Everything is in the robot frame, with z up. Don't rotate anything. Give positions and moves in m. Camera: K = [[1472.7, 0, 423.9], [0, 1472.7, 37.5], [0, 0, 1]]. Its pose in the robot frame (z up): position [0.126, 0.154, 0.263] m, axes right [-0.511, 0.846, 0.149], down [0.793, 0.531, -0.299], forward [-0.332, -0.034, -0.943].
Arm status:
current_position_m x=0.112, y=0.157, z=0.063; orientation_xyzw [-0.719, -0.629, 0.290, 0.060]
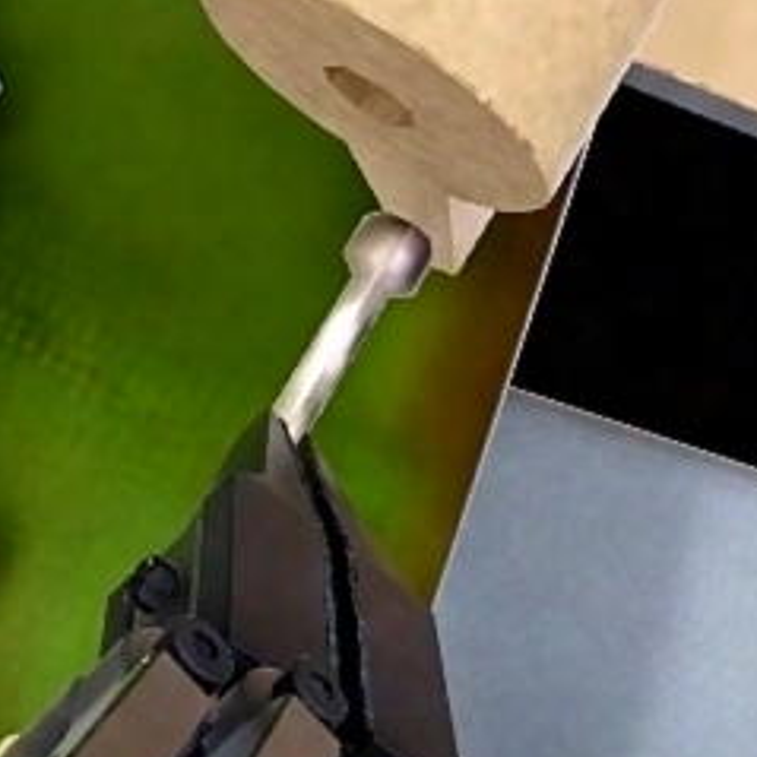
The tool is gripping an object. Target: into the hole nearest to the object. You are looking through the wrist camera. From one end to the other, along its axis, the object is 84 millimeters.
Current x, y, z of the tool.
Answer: x=0.112, y=0.157, z=0.063
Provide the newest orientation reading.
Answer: [-0.719, -0.629, 0.290, 0.060]
